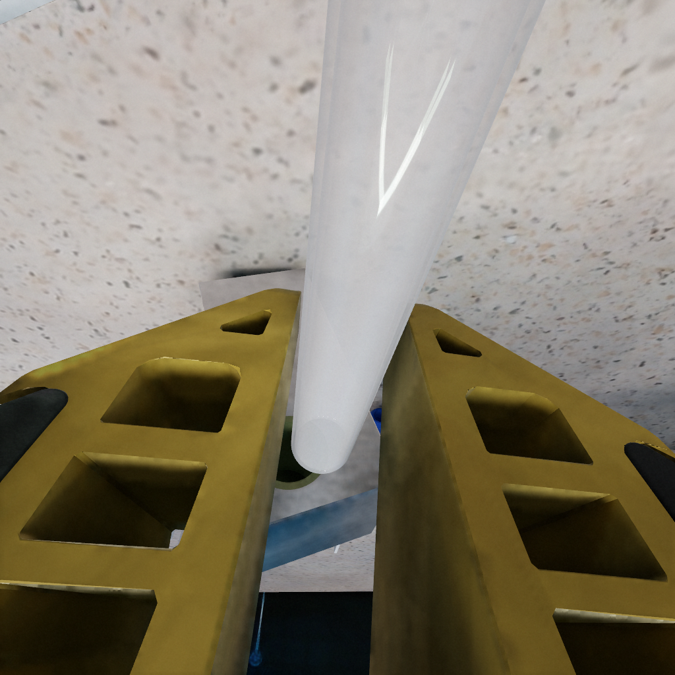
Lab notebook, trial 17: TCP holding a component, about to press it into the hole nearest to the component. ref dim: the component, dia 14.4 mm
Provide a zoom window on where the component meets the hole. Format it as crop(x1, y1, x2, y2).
crop(130, 270, 480, 620)
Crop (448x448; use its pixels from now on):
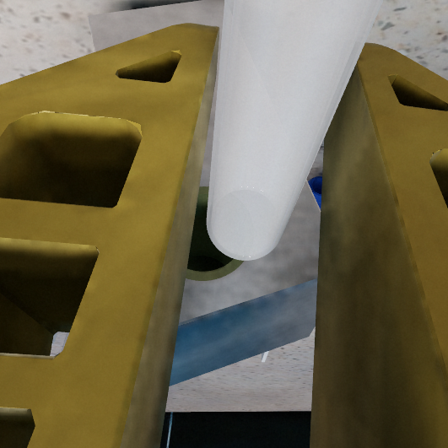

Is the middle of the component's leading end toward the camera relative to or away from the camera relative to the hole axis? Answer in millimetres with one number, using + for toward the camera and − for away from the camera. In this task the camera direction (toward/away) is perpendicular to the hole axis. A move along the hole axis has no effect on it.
4.2

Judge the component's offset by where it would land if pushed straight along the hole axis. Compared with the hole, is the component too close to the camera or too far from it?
Too close

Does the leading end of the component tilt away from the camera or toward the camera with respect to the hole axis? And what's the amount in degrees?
Away, 6°

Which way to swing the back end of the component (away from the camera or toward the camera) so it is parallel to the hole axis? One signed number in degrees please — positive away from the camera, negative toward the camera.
6

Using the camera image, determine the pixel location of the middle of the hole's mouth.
[204, 230]

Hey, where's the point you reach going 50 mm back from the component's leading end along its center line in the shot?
[286, 56]

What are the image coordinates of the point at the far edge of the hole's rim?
[209, 194]

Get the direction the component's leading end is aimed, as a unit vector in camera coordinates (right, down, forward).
[-0.12, 0.57, 0.81]

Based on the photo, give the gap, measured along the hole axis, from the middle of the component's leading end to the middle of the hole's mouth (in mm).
14.3 mm

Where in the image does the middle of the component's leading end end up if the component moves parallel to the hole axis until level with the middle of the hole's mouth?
[239, 253]
